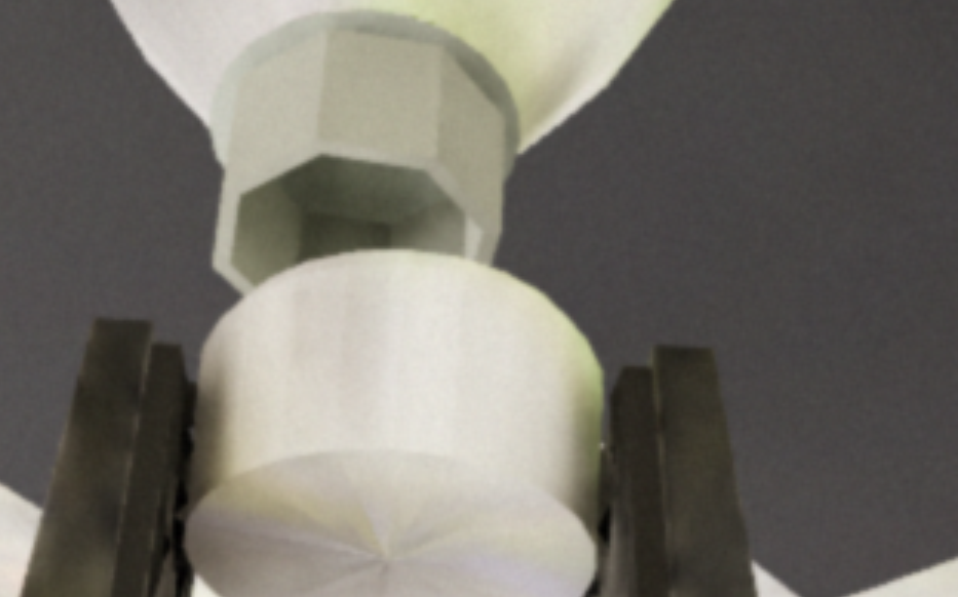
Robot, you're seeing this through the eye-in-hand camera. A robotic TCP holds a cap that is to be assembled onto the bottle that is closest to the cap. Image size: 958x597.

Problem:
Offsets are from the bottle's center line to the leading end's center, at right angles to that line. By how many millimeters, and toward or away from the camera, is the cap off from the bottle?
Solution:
4.1 mm toward the camera.

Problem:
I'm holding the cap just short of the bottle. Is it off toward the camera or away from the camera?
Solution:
It's off toward the camera.

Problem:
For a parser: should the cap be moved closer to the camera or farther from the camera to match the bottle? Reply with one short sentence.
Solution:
It should be moved farther from the camera.

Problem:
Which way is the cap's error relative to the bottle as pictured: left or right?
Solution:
Right

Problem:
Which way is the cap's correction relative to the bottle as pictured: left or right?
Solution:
Left

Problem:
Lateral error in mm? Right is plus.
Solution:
4.1 mm

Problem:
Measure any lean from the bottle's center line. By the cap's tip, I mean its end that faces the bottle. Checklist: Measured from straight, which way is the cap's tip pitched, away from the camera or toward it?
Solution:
The tip is pitched 5° toward the camera.

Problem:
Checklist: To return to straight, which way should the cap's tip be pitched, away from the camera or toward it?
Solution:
The tip should be pitched 5° away from the camera.

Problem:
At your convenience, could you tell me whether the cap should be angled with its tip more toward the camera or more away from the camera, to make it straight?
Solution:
Away
